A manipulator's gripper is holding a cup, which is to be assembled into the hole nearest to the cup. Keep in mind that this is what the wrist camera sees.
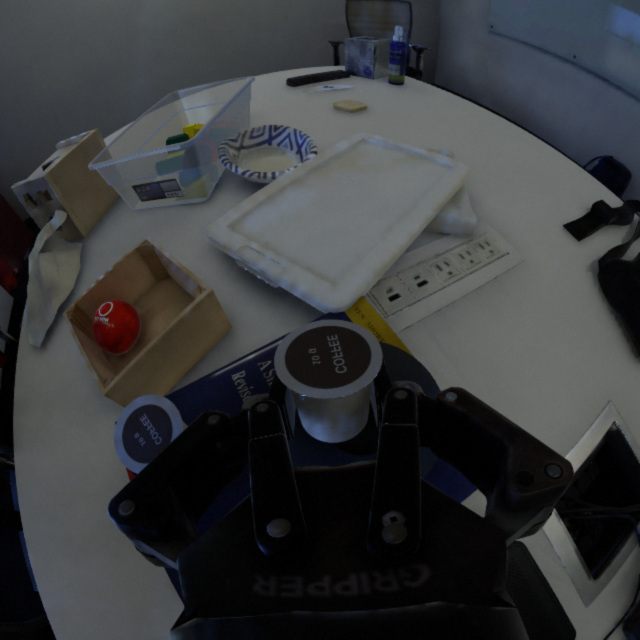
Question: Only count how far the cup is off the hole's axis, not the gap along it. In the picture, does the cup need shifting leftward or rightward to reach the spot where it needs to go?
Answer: It needs shifting rightward.
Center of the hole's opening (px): (361, 416)
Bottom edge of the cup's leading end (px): (334, 443)
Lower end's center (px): (334, 413)
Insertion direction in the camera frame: [0.06, 0.53, 0.85]
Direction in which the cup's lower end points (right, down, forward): [0.09, 0.77, 0.63]
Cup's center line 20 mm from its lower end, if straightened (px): (333, 403)
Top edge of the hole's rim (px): (359, 380)

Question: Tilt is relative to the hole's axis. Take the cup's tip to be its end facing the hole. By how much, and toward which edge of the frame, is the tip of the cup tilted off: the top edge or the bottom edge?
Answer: 19° toward the bottom edge
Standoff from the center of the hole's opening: 7 mm
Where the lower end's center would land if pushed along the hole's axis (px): (334, 416)
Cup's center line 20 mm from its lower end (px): (331, 391)

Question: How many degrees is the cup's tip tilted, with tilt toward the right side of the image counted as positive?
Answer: 2°

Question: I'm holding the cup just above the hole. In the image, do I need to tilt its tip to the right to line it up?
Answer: No
